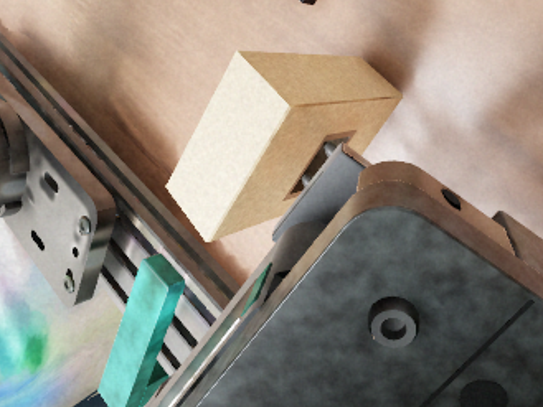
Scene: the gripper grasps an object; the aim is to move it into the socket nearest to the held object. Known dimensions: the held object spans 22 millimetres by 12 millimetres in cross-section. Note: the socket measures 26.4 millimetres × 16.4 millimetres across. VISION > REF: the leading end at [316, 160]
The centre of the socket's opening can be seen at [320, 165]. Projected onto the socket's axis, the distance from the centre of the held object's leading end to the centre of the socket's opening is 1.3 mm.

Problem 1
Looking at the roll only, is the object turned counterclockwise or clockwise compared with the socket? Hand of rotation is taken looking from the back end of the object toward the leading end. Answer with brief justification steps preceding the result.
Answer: Across its leading end, its midline runs from [301, 180] to [330, 140]
Matched to the socket, that would run from [303, 180] to [329, 140]
So it's rolled about 6° clockwise
Answer: clockwise

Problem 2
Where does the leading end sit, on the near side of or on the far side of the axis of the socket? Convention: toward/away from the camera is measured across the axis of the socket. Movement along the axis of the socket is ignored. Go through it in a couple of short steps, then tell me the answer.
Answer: Leading end at [316, 160], socket at [320, 165]
Gap along the axis ≈ 1.3 mm
Pushed straight in, it lands at [313, 158]
Its miss has a component of 9.4 px to the near side
Scale that way ≈ 1.01 px/mm
Offset = 9.4 / 1.01 = 9.3 mm
Answer: near side

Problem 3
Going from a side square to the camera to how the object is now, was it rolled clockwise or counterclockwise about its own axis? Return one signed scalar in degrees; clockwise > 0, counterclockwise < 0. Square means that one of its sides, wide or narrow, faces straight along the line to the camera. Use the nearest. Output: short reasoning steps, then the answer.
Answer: Across its leading end, its midline runs from [301, 180] to [330, 140]
Square to the camera, that would run from [296, 179] to [335, 142]
So it's rolled about 26° counterclockwise
Answer: -26

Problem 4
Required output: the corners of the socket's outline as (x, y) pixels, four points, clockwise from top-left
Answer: [324, 141], [351, 136], [316, 186], [289, 194]

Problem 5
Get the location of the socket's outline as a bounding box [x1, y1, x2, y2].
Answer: [289, 136, 351, 194]

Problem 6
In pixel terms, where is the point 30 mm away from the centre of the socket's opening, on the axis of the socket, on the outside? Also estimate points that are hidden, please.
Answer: [376, 225]

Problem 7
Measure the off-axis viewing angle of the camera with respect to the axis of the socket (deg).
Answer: 69°

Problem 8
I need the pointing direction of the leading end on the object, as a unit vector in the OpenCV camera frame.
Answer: [-0.65, -0.63, 0.43]
